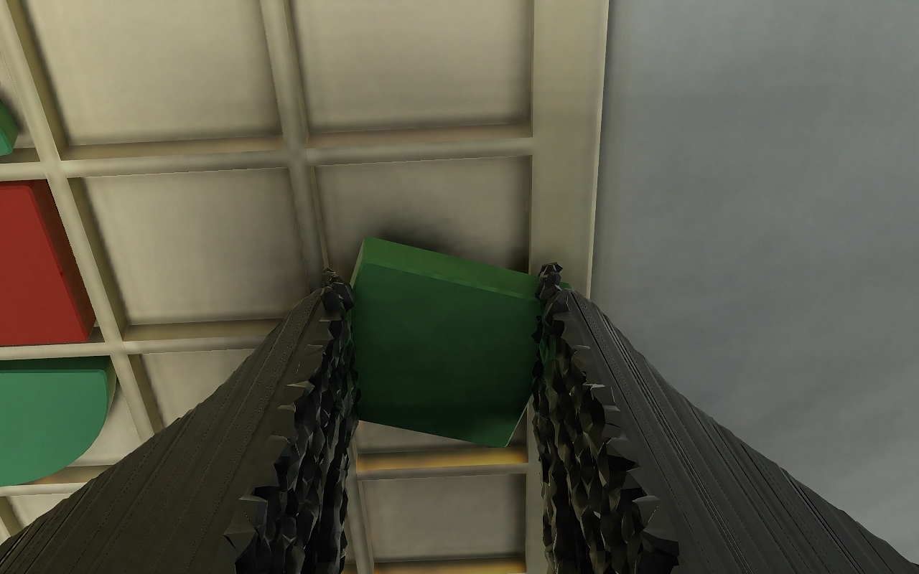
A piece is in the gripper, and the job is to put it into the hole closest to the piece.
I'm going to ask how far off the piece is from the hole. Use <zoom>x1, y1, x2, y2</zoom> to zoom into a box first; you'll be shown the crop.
<zoom>250, 150, 650, 550</zoom>
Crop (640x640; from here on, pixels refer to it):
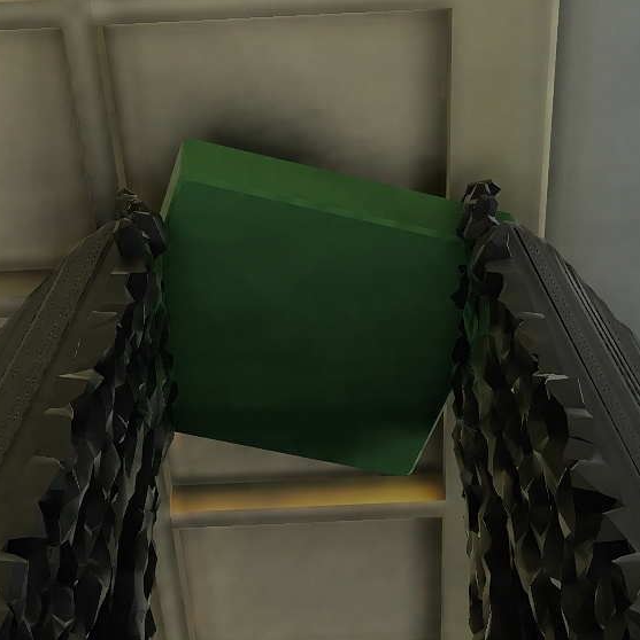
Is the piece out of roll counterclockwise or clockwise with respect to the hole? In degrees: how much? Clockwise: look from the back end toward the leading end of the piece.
20 degrees clockwise
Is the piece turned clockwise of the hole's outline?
Yes.
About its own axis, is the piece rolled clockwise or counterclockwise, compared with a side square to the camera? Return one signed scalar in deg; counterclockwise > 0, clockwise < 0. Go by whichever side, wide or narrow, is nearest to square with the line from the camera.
-17
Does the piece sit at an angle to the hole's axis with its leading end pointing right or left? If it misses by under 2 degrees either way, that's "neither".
neither
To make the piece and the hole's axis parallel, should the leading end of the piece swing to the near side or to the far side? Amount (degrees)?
0 degrees
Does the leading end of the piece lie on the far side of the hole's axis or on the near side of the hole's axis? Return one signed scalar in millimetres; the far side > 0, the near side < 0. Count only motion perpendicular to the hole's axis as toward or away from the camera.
6.1
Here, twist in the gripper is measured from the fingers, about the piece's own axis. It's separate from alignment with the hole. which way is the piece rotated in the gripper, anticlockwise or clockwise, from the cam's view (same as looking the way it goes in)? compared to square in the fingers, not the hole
clockwise
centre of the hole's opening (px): (282, 158)
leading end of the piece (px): (304, 298)
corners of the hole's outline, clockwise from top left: (90, 22), (453, 6), (451, 278), (134, 291)
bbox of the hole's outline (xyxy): [90, 6, 453, 291]
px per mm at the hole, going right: 12.3
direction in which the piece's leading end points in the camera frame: [-0.02, -0.63, 0.78]
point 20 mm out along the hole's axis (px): (279, 328)
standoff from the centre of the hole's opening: 10.2 mm
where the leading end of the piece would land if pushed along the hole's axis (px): (304, 217)
